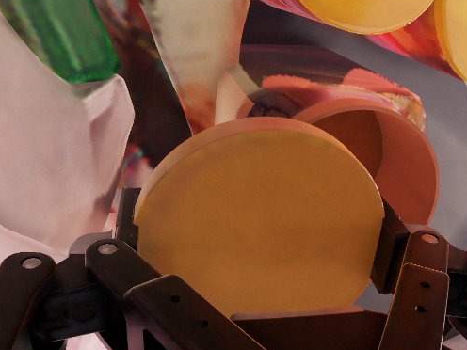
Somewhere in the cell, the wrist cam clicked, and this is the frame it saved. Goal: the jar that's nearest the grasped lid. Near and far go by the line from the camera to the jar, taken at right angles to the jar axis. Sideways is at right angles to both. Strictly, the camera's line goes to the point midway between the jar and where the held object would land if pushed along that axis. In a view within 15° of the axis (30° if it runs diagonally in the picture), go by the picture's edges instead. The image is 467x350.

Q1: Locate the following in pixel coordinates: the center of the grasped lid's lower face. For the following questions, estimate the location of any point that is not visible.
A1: (256, 237)
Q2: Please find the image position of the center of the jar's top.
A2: (349, 208)
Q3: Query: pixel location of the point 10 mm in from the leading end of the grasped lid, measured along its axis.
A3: (262, 254)
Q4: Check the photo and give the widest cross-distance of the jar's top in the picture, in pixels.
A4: 210
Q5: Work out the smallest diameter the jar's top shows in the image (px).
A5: 170
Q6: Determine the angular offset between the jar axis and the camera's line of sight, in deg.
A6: 37
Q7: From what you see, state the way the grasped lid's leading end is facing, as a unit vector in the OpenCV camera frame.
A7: [-0.03, -0.42, 0.91]
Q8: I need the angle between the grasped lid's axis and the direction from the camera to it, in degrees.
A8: 33
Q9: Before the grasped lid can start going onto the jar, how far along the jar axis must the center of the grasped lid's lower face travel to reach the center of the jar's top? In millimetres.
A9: 9.7 mm
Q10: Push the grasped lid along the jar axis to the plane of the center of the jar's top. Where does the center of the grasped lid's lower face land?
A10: (250, 221)
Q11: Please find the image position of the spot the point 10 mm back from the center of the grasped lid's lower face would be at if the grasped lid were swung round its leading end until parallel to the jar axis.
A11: (263, 254)
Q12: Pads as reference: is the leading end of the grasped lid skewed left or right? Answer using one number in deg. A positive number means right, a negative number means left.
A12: 0
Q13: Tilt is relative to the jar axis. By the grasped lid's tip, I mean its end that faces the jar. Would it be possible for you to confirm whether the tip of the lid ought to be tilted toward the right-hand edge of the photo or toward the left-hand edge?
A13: It ought to be tilted toward the left-hand edge.
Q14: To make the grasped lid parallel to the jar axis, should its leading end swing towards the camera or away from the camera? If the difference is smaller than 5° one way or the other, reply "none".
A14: none
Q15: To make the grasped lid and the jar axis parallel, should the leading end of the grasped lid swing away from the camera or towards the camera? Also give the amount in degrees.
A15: 1° towards
